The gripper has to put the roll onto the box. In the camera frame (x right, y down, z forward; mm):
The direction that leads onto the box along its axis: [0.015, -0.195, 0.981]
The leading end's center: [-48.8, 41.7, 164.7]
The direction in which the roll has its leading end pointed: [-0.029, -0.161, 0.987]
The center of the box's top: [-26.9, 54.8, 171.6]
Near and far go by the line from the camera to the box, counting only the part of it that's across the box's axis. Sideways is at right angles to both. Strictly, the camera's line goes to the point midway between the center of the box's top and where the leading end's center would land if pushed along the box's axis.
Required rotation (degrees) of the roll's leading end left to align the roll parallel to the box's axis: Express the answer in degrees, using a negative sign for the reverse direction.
-1
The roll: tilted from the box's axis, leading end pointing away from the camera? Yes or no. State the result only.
yes
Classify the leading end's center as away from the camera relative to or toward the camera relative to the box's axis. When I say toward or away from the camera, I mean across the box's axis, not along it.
toward
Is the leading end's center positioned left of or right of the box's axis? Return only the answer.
left
